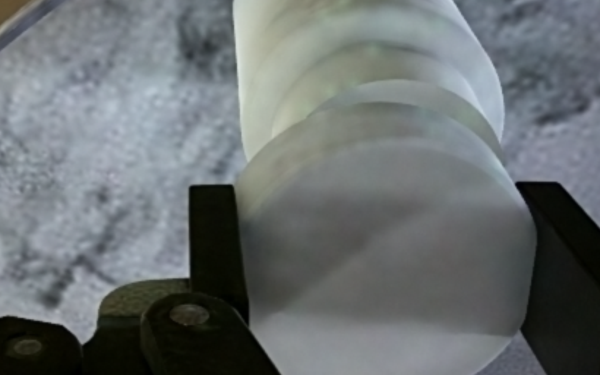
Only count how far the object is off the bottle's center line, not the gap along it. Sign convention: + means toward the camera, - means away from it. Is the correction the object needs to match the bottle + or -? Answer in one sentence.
The correction is -.

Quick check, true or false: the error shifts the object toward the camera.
True

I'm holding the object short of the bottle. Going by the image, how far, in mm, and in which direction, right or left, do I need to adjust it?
6.1 mm, right

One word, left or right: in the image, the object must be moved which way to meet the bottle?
right

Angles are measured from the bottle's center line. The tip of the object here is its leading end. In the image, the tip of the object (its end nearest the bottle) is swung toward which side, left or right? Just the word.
left

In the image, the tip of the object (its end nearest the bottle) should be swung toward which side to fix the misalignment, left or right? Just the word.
right

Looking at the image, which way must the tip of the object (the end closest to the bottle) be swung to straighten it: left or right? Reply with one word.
right
